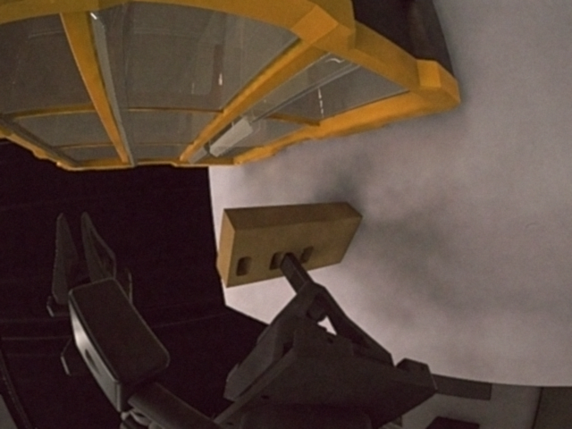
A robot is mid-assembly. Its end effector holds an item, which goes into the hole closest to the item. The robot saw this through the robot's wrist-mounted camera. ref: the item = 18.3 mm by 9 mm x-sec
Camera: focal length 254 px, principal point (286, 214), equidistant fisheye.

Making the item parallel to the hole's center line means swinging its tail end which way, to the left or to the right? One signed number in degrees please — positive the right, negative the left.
-0.4
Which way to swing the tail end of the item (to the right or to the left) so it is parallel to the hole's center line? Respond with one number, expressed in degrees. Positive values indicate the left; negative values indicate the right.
0.4
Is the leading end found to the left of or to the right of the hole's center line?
Right
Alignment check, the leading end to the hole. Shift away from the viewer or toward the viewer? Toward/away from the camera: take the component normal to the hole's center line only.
Toward
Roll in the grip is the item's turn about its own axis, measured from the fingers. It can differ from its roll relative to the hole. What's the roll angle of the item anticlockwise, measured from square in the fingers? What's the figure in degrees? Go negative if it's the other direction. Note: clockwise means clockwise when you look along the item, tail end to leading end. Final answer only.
10.8
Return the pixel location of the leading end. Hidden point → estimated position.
(285, 259)
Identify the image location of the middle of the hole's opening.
(276, 260)
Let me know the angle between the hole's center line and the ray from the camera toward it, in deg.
54.3 deg
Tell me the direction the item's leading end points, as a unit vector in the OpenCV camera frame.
[-0.46, -0.57, 0.68]
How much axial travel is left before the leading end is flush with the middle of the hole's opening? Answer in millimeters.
0.2 mm
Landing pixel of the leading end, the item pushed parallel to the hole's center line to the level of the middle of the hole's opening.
(285, 259)
